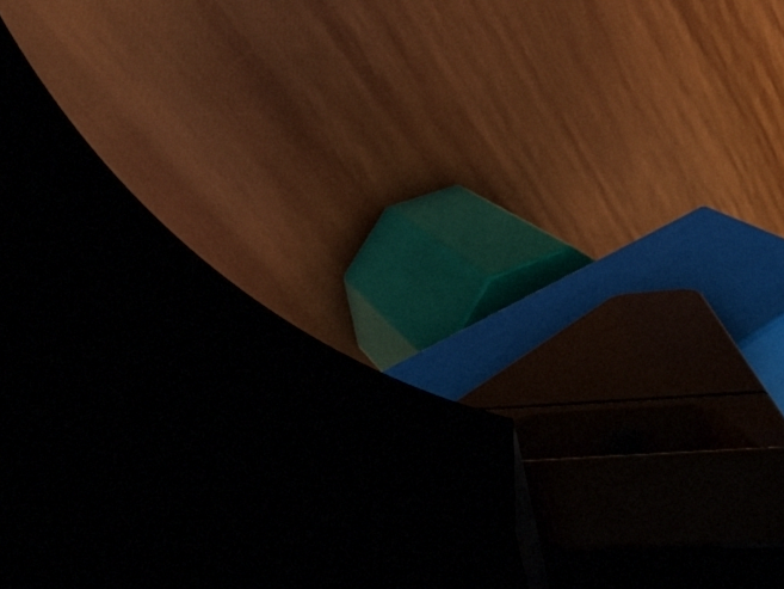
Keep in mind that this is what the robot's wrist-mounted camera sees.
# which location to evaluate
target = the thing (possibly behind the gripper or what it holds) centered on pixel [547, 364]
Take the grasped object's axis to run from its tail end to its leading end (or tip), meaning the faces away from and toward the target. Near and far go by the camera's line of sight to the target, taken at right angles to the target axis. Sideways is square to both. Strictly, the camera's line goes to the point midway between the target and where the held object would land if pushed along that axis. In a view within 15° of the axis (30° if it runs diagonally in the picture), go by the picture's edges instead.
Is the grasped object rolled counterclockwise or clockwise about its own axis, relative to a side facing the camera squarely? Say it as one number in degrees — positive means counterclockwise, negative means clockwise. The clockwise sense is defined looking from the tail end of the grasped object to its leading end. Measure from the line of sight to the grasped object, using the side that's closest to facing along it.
-30.6

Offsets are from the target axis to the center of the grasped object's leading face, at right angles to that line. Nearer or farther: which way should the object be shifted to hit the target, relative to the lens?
Farther

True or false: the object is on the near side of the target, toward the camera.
True

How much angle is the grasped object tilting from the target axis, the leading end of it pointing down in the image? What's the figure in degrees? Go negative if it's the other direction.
-0.5

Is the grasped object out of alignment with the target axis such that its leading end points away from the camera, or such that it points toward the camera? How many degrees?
1.1° toward

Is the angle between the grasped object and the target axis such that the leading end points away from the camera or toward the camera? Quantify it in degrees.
1.1° toward
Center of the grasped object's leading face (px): (559, 372)
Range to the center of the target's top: 14.1 cm
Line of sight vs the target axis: 40.7°

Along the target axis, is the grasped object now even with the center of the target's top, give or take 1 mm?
No
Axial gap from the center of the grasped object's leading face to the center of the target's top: 11.5 mm
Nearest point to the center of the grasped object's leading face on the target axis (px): (588, 396)
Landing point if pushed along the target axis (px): (518, 341)
